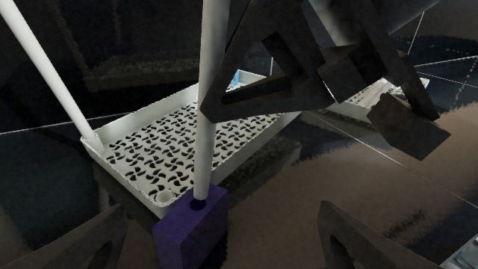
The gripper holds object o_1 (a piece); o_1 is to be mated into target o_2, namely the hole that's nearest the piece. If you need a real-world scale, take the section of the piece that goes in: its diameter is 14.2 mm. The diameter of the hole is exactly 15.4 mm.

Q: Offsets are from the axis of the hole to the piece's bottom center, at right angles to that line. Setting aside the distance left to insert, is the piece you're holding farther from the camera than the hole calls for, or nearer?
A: Farther

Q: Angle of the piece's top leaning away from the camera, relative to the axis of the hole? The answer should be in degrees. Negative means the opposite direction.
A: -1

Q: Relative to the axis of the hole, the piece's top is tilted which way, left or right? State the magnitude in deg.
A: right, 6°

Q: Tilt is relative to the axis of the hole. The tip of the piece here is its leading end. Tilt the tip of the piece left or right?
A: Right

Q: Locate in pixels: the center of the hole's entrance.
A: (197, 204)

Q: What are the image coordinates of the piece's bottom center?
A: (200, 195)

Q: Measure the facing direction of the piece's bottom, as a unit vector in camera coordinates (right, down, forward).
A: [-0.14, 0.85, 0.50]

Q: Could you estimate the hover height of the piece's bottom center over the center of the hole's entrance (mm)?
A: 8.1 mm

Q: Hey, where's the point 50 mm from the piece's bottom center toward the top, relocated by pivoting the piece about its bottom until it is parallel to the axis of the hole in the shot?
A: (197, 148)

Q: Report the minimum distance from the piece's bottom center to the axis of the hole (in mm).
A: 3.8 mm
